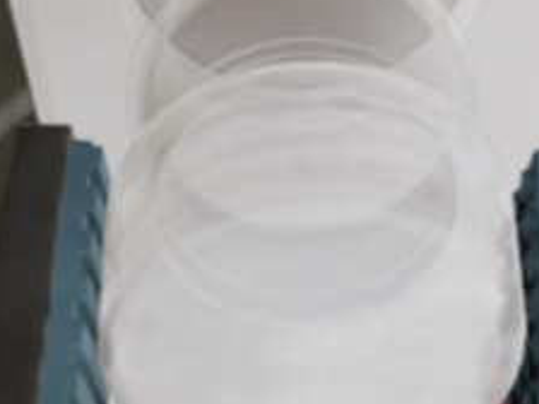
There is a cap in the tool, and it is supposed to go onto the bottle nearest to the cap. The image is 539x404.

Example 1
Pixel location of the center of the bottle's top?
(307, 189)
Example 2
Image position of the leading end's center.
(311, 215)
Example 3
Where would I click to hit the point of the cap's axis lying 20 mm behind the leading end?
(315, 363)
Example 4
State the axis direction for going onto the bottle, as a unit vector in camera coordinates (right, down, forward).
[-0.08, -0.50, 0.86]
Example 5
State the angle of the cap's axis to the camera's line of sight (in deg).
43 degrees
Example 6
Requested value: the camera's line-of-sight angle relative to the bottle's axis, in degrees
37 degrees
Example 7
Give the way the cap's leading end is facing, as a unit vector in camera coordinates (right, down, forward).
[-0.09, -0.58, 0.81]
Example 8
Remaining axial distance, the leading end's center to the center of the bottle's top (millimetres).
4 mm
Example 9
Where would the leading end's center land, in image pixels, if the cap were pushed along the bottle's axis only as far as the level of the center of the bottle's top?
(311, 193)
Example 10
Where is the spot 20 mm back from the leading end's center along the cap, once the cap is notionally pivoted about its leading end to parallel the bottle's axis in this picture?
(314, 350)
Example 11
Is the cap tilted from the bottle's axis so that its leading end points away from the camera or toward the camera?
toward
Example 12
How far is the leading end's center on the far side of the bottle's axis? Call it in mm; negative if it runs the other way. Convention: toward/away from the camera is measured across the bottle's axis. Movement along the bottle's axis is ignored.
1
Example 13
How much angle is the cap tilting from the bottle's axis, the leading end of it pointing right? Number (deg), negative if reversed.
0
